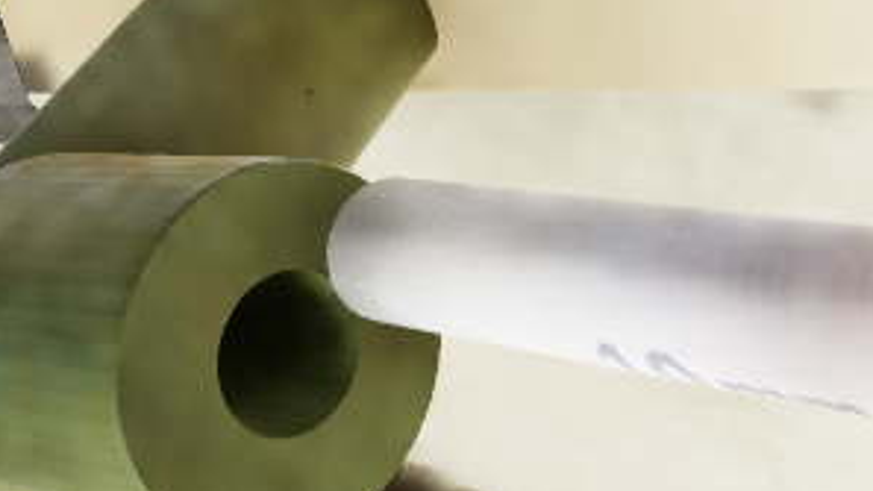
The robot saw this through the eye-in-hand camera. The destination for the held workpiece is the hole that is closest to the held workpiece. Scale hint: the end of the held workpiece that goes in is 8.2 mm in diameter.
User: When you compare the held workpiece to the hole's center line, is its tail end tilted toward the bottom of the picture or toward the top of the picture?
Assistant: Down
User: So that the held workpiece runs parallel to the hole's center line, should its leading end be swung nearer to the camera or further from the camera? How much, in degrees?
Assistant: 6° nearer
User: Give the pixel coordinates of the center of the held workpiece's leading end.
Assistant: (386, 247)
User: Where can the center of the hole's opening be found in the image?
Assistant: (290, 353)
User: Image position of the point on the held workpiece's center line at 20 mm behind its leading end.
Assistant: (595, 278)
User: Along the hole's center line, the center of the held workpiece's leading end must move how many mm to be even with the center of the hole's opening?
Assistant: 7.6 mm
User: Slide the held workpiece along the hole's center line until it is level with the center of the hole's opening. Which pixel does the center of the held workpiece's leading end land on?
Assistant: (307, 242)
